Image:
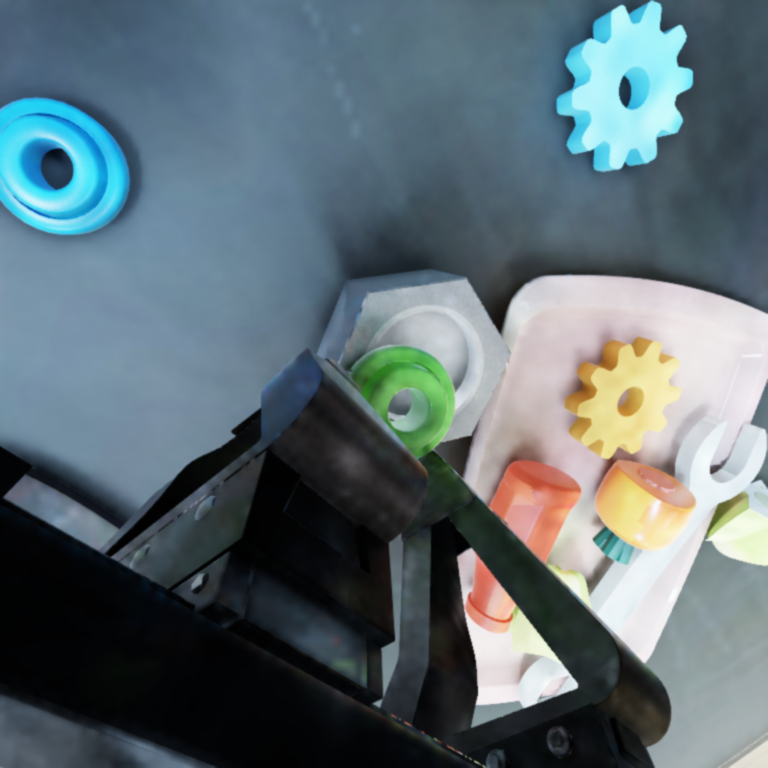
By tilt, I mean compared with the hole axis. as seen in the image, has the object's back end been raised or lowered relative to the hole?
it's been raised.

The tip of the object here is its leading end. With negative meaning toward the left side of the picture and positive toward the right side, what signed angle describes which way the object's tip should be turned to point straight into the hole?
+3°

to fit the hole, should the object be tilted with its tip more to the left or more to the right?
right

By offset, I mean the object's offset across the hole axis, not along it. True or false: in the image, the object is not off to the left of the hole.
False

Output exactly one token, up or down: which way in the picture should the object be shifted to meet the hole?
up

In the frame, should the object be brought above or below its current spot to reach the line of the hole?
Above
